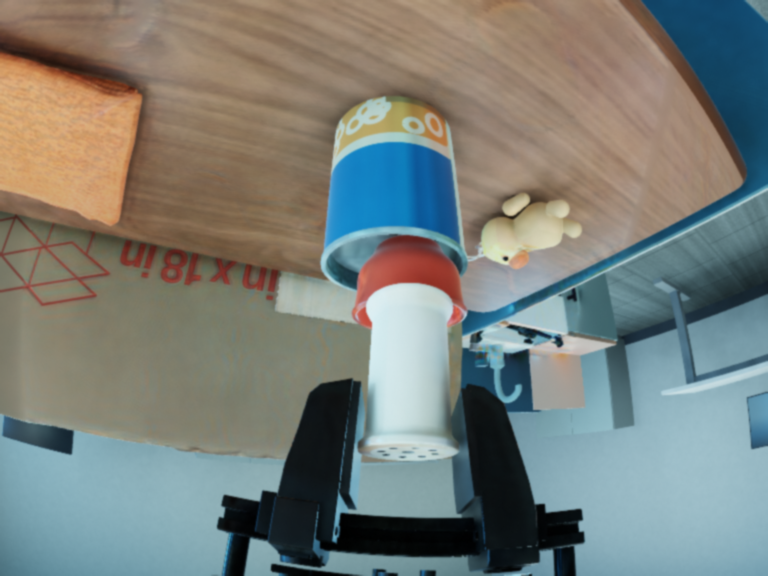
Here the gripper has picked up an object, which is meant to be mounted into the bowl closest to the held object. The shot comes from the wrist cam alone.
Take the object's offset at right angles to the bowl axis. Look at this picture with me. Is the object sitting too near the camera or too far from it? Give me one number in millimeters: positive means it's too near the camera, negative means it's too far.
+26.2 mm
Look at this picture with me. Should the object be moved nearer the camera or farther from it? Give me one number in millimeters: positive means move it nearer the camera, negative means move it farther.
-26.2 mm
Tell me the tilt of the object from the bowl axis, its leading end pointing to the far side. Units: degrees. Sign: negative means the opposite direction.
+12
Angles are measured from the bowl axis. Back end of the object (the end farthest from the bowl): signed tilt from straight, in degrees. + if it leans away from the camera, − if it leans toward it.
-12°
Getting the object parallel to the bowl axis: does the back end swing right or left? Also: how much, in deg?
right, 1°
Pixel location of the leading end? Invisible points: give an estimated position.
[409, 307]
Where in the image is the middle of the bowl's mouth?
[409, 317]
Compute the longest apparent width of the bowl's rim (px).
104 px
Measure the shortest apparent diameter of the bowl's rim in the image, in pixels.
33 px
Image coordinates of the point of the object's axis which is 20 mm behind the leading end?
[409, 361]
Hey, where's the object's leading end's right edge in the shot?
[452, 307]
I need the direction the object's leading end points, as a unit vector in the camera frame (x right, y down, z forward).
[0.04, -0.82, 0.56]
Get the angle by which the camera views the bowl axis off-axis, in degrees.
72°
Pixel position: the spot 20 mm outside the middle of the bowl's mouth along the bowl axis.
[410, 366]
